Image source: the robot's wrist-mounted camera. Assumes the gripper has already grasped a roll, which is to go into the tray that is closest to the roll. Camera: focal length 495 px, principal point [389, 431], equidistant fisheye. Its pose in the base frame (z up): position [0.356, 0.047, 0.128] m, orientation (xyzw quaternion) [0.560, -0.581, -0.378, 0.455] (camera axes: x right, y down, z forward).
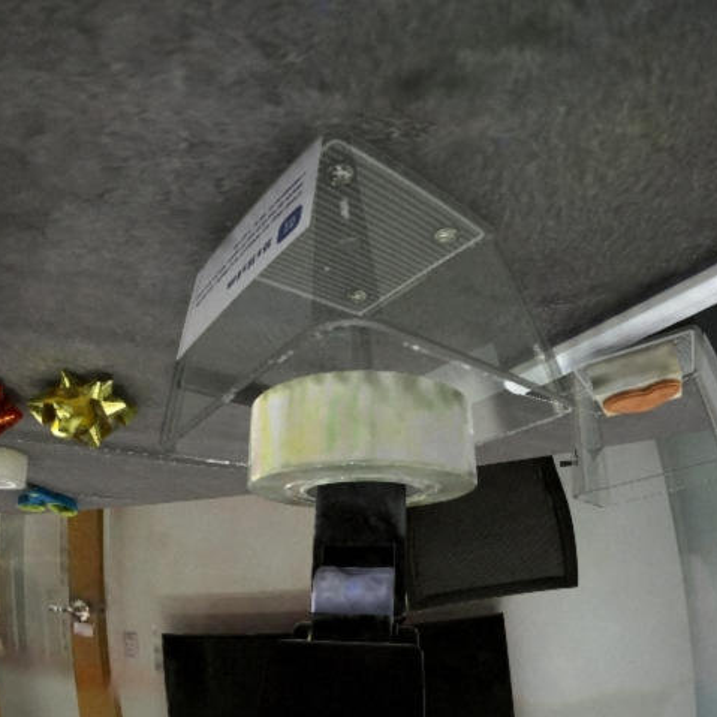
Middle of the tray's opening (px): [365, 430]
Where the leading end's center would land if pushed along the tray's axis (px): [359, 394]
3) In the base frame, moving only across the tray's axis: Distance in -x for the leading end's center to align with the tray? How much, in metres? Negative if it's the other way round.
0.0301
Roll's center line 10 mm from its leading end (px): [361, 454]
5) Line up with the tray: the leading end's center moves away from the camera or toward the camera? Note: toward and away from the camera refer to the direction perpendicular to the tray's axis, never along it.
Away
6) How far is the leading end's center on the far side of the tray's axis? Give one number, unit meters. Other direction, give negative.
-0.0302
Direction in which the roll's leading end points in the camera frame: [-0.03, -0.95, 0.31]
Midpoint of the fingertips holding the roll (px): [366, 484]
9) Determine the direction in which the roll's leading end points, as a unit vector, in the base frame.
[0.00, -0.08, -1.00]
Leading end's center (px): [361, 414]
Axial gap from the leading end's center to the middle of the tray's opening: 0.0055 m
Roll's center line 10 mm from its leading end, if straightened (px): [365, 454]
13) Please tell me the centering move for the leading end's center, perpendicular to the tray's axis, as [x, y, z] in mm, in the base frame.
[-30.1, -1.3, 0.0]
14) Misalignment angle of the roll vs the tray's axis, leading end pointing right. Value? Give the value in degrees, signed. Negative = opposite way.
4
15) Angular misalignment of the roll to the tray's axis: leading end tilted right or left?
Right
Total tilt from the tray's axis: 4 degrees
